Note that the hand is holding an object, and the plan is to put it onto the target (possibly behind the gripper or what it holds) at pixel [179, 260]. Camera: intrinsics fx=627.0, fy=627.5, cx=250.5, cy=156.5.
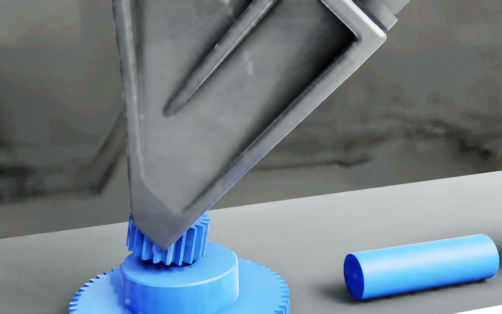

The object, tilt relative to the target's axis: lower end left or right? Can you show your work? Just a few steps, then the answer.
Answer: Lower end at (165, 248)
10 mm back along its center line: (170, 215)
If it were straight, that would be at (164, 215)
The difference has a component of 6.2 px right
At about 3.58 px/mm, that's 6.2 / 3.58 = 1.7 mm
Its top leans asin(1.7 / 10) = 10° that way, so its lower end points left
Final answer: Left
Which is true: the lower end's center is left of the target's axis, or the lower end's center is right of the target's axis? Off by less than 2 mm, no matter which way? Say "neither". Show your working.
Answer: Lower end at (165, 248), target at (179, 260)
Gap along the axis ≈ 3.9 mm
Pushed straight on, it lands at (166, 261)
Its miss has a component of 12.9 px left
Scale that way ≈ 3.52 px/mm
Offset = 12.9 / 3.52 = 3.7 mm
Final answer: Left
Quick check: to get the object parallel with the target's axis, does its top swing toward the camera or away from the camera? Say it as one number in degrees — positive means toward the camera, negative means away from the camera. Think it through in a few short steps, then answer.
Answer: If it were straight, the object would be seen about 69° from end-on
It's seen about 67° from end-on
Its top leans 69 - 67 = 2° toward the camera, so its lower end points away from the camera
Final answer: -2
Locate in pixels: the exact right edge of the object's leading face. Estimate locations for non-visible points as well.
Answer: (204, 252)
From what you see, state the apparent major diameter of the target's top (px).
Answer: 118 px
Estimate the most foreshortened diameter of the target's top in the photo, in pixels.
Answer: 45 px
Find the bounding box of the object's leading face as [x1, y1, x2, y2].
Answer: [126, 233, 204, 265]
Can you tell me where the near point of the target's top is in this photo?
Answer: (181, 285)
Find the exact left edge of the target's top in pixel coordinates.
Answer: (120, 265)
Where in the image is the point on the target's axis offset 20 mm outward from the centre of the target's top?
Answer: (176, 193)
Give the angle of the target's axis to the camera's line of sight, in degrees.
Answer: 68°
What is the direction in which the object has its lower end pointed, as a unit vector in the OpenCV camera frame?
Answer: [-0.16, 0.96, 0.23]
